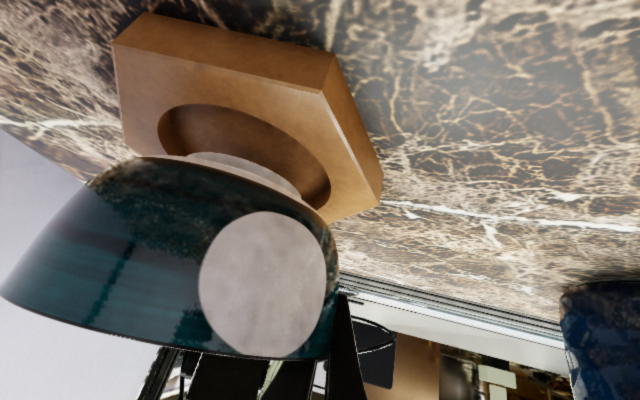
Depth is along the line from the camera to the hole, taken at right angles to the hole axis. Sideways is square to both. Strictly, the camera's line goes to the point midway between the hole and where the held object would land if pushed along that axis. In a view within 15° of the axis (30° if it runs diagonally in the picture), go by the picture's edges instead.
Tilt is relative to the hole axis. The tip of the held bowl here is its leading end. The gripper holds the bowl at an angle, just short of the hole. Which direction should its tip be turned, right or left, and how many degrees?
Right, 3 degrees
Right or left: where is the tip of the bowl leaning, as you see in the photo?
left
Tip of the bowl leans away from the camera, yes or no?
No
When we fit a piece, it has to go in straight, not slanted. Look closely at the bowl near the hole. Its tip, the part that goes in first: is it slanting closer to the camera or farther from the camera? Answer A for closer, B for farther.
A
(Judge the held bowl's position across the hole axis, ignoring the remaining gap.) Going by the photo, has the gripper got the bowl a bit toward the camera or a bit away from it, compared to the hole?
A bit away from the camera, 5 mm.
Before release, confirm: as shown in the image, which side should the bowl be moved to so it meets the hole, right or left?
Left
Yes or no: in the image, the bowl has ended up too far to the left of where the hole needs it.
No
